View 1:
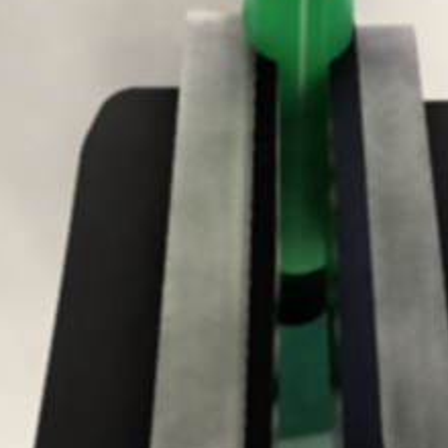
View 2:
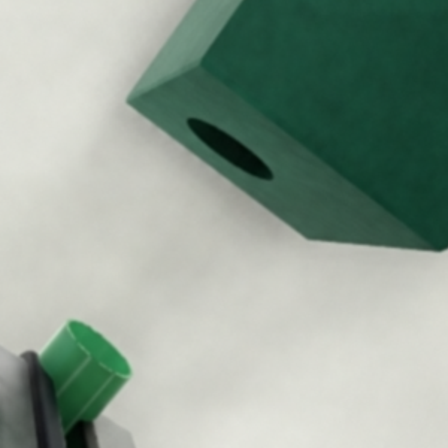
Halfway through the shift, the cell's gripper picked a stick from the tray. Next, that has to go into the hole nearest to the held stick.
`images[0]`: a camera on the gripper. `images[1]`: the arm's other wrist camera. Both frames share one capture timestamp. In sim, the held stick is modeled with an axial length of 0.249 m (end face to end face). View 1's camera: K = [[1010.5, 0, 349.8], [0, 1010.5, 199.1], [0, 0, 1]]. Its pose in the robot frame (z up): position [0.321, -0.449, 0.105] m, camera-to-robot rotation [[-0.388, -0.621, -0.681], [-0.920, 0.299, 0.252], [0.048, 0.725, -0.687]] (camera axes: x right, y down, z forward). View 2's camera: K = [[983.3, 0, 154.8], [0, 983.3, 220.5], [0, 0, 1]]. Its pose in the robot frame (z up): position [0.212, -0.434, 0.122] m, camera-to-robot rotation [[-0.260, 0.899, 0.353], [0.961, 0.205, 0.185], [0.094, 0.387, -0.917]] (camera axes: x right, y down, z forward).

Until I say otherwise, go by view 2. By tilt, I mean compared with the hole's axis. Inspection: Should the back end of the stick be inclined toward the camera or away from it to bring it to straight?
The back end should be inclined 15° toward the camera.
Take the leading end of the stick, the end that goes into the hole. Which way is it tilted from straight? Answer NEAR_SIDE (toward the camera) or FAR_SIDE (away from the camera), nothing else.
NEAR_SIDE
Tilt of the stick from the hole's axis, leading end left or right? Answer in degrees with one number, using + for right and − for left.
6
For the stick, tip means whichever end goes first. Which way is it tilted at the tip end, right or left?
right
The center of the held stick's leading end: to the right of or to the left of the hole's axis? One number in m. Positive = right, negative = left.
0.0006
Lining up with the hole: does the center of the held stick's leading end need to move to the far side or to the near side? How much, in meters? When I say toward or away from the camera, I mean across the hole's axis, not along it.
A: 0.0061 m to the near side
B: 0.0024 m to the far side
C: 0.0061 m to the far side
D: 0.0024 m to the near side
B
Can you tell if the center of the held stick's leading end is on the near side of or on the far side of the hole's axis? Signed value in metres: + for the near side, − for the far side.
0.0024
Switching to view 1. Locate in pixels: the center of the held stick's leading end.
(296, 238)
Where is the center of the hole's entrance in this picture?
(291, 284)
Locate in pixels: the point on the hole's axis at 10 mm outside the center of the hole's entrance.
(291, 256)
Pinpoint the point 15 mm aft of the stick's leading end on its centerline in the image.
(299, 131)
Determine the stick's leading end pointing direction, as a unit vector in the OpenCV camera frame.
[-0.06, 0.61, 0.79]
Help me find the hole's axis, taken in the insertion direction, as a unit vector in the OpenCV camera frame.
[-0.06, 0.37, 0.93]
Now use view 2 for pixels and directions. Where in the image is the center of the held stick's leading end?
(99, 348)
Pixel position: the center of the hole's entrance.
(229, 149)
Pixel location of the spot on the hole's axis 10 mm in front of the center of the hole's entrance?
(172, 233)
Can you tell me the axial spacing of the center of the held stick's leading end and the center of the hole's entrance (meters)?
0.0229
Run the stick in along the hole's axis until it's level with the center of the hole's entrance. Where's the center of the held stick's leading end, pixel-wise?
(237, 148)
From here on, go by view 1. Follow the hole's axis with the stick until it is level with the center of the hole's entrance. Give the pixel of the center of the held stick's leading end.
(294, 305)
